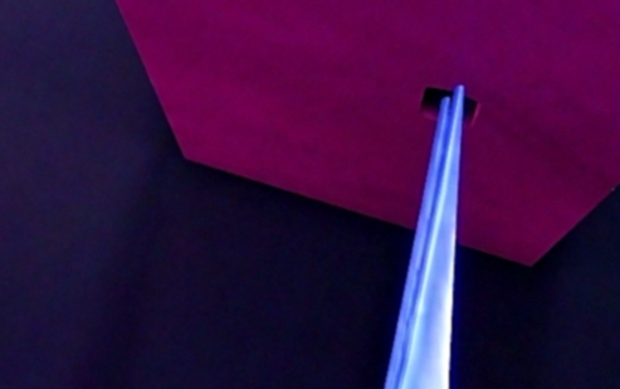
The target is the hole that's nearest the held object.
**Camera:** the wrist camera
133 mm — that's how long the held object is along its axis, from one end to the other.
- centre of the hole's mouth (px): (449, 108)
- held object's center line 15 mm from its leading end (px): (434, 246)
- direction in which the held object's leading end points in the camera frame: [0.13, -0.89, 0.45]
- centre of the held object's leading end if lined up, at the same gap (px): (446, 118)
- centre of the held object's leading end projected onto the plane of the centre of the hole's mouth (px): (455, 83)
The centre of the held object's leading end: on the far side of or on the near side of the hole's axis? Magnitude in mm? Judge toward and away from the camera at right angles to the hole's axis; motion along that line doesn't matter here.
near side, 6 mm
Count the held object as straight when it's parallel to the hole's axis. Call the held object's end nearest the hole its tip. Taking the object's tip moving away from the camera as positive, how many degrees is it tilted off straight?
-4.9°
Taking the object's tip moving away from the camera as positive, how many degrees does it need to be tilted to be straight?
4.9°
